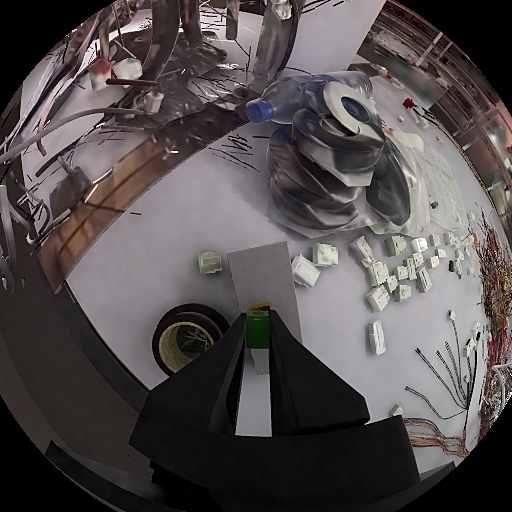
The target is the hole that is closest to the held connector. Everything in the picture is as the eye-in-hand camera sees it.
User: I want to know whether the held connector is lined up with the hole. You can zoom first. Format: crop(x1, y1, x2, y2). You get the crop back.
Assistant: crop(210, 260, 310, 360)
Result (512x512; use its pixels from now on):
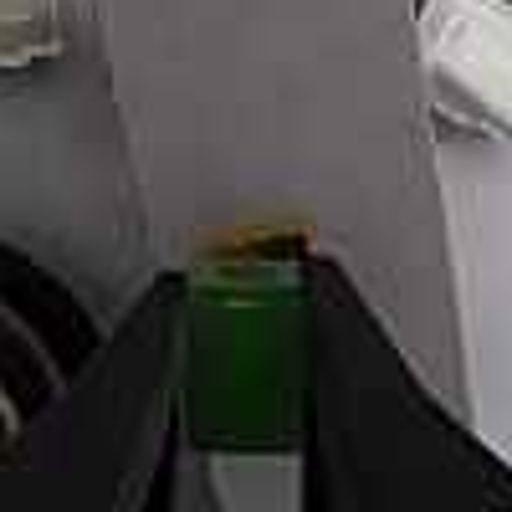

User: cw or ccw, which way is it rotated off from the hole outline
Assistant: cw

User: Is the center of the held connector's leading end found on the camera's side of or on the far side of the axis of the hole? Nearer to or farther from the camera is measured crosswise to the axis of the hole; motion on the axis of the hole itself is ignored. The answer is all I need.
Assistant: camera's side

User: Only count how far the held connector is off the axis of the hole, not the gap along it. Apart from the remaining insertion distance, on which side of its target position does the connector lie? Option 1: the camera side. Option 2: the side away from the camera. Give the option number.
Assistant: 1

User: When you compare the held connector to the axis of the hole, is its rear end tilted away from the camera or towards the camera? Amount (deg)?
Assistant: towards, 1.2°

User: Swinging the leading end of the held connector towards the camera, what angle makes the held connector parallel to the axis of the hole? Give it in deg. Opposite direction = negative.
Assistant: 1.2

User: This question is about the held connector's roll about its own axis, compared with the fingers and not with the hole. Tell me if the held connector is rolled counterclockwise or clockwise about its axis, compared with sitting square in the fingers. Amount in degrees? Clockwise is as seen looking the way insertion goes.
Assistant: counterclockwise, 1.3°

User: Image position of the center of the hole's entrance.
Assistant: [268, 317]

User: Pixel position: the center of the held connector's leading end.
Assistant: [244, 337]

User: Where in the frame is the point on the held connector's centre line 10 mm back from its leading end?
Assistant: [242, 380]

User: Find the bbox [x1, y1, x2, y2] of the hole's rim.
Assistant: [203, 232, 341, 396]

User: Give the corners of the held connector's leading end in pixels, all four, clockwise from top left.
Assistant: [183, 256], [306, 257], [301, 412], [186, 410]

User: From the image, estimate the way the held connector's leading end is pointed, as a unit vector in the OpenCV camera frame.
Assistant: [0.03, -0.14, 0.99]

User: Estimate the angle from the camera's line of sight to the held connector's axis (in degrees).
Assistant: 28.2°

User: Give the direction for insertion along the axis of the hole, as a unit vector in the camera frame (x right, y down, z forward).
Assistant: [-0.03, -0.16, 0.99]

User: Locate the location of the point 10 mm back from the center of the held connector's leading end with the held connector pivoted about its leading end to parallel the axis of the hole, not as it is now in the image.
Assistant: [248, 381]

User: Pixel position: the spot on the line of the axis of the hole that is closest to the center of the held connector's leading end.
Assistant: [273, 353]

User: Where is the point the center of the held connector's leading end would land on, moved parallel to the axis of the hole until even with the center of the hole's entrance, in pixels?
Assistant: [241, 302]

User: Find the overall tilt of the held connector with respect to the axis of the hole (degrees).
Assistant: 3.6°
